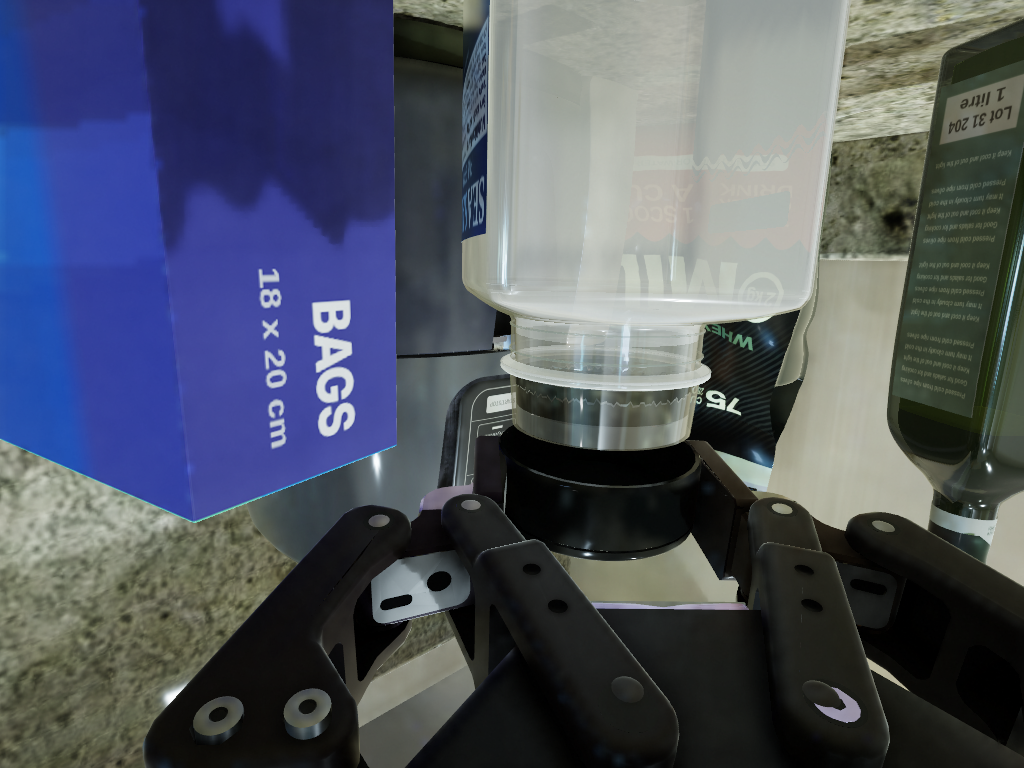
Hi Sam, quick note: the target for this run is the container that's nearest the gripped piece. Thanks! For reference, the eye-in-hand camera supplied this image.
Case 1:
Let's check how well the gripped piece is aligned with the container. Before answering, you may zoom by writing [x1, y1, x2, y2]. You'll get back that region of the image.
[410, 310, 780, 680]
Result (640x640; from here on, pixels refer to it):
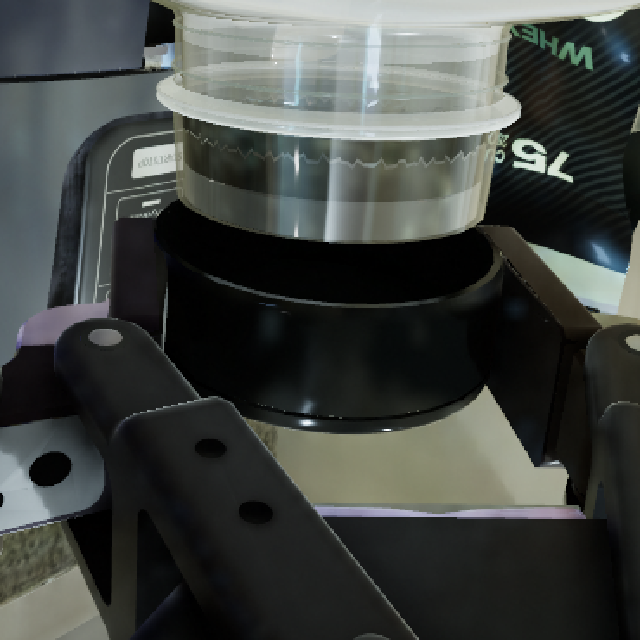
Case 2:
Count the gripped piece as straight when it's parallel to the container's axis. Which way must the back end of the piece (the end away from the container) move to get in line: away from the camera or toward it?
Toward it
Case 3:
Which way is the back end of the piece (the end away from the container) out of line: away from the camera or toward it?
Away from the camera
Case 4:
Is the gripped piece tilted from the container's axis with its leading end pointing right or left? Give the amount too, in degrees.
right, 1°
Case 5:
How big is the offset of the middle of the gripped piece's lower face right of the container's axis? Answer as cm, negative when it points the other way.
-0.02
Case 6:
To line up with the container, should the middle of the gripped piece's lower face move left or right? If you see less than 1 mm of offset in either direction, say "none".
none
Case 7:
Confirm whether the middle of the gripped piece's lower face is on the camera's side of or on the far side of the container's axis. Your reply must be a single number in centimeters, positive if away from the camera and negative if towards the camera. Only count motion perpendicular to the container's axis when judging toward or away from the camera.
-0.39
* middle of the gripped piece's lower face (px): [324, 233]
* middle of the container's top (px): [327, 195]
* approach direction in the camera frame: [0.03, -0.98, -0.20]
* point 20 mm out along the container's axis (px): [320, 313]
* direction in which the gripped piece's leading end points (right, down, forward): [0.04, -0.96, -0.26]
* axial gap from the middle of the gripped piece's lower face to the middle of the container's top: 0.51 cm
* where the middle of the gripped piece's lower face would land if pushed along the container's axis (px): [325, 202]
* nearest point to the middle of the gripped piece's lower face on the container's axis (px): [326, 226]
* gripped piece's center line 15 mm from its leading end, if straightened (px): [318, 322]
